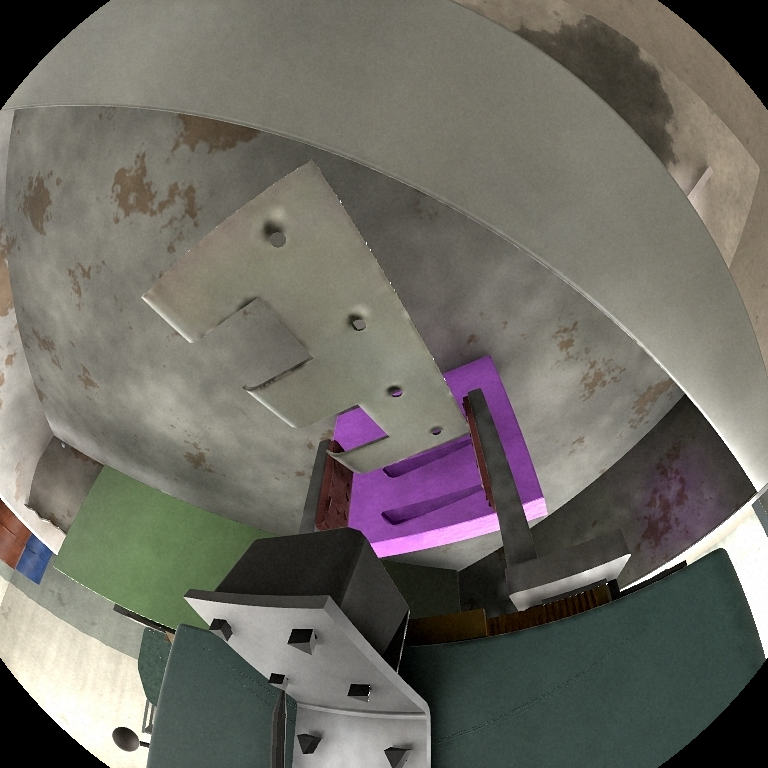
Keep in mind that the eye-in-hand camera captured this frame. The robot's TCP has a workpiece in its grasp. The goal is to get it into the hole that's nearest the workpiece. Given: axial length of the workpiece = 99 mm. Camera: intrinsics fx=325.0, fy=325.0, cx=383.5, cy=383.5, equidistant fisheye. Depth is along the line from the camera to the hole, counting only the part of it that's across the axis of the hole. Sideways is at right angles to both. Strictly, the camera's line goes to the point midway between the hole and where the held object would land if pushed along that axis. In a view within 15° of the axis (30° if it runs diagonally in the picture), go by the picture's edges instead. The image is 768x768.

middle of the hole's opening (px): (436, 505)
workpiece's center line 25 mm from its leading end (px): (377, 425)
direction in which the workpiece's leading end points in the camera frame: [0.45, 0.56, 0.70]
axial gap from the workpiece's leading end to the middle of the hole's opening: 31 mm
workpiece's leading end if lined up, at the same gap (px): (405, 468)
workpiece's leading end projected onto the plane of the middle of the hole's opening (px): (438, 494)
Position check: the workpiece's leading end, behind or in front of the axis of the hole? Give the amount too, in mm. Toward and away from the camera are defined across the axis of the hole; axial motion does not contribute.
5 mm behind
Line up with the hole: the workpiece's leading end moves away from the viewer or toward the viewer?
toward
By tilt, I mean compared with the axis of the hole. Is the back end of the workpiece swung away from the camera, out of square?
No
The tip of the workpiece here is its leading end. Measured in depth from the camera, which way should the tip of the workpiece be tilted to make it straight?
Toward the camera
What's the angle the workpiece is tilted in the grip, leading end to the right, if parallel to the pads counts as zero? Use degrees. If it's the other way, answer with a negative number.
1.2
